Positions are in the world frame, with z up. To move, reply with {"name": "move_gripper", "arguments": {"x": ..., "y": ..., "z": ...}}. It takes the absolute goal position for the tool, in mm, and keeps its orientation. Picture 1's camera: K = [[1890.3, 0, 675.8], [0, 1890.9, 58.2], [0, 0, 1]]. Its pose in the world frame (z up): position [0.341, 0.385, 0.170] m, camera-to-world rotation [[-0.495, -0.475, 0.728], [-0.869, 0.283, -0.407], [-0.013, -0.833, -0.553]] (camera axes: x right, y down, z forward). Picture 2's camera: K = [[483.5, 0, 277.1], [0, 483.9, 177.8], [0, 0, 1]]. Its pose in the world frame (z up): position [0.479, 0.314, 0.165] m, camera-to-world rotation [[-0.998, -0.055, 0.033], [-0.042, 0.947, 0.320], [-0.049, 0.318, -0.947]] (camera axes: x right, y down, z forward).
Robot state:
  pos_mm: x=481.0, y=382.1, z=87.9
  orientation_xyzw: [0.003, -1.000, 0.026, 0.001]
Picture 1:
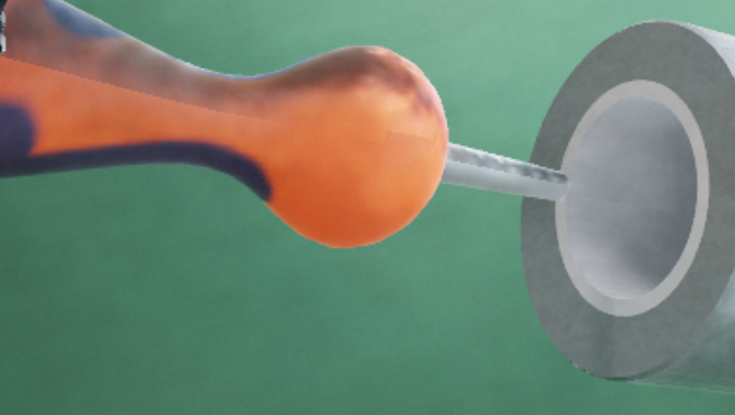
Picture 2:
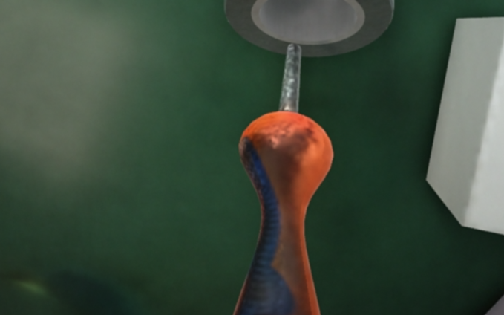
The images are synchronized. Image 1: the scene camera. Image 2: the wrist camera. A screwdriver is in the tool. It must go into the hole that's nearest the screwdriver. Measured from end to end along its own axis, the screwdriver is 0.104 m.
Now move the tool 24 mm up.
{"name": "move_gripper", "arguments": {"x": 481.0, "y": 382.1, "z": 111.9}}
